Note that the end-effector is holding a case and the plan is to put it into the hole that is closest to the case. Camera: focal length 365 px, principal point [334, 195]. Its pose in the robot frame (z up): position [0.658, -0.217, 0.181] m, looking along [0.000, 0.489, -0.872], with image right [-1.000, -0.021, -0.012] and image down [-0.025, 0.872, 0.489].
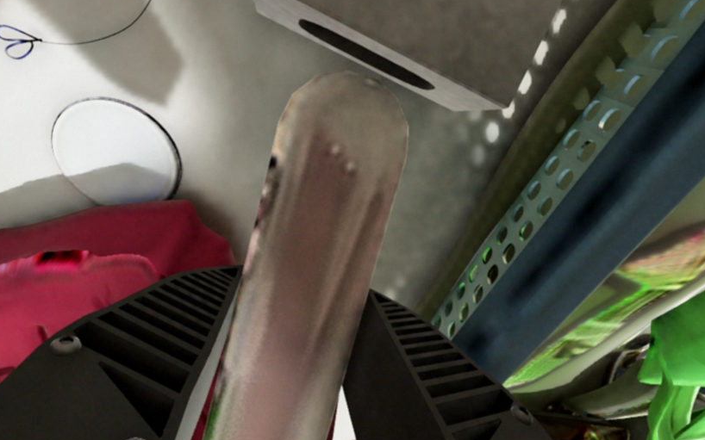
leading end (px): [360, 75]
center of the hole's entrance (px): [368, 57]
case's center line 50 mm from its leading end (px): [311, 264]
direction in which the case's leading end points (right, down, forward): [0.25, -0.96, -0.12]
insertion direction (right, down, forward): [0.40, -0.91, -0.13]
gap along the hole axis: 4.7 mm
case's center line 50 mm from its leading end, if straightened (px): [283, 254]
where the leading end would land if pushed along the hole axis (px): [368, 57]
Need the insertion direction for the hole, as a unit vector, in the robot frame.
[-0.38, -0.86, -0.34]
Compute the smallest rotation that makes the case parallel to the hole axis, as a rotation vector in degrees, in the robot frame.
[-1, 4, -8]
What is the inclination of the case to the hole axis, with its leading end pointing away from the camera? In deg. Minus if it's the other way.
1
